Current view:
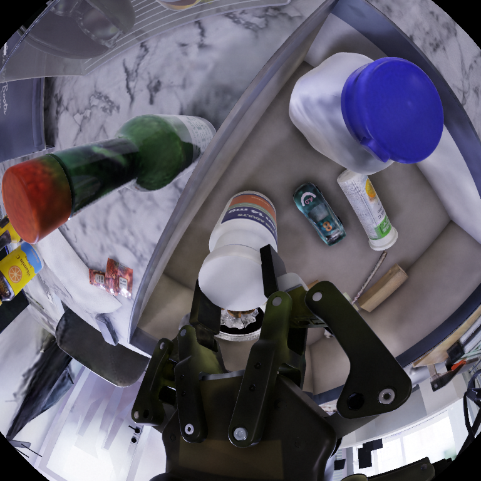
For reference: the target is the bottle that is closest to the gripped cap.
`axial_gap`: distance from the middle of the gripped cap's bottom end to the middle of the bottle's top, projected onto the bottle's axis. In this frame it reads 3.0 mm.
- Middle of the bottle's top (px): x=238, y=270
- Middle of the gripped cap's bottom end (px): x=237, y=275
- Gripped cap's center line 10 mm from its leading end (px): x=235, y=285
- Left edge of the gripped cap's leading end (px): x=202, y=267
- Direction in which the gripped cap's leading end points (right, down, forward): [0.11, -0.49, 0.86]
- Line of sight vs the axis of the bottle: 39°
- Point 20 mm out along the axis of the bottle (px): x=233, y=291
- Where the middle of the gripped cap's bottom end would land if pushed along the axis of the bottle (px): x=237, y=272
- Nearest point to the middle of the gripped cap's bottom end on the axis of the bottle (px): x=237, y=273
